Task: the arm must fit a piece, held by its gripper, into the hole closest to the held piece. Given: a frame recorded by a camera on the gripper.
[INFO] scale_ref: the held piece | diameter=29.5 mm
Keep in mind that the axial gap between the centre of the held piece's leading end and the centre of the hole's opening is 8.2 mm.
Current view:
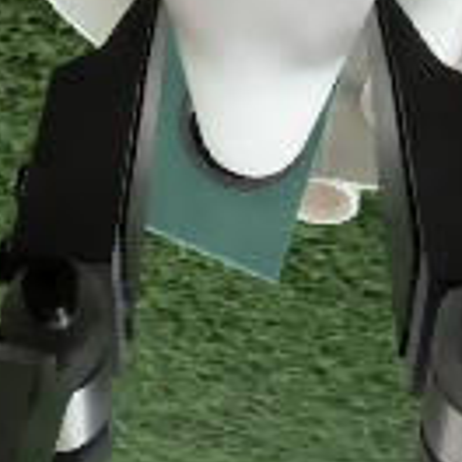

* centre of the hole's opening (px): (243, 120)
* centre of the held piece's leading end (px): (253, 118)
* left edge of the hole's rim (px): (189, 120)
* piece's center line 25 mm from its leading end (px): (254, 104)
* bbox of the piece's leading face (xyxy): [199, 62, 308, 176]
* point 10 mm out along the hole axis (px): (245, 116)
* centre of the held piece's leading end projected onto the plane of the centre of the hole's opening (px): (251, 121)
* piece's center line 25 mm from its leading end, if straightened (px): (260, 105)
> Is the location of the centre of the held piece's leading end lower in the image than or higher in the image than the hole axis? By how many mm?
lower, 0.2 mm
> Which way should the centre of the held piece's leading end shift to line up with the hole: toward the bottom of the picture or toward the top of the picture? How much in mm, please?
up, 0.2 mm
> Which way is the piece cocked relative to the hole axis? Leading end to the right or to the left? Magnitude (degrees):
right, 3.1°
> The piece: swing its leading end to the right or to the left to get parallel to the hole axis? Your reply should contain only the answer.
left
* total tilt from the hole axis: 3.2°
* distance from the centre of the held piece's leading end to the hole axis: 2.2 mm
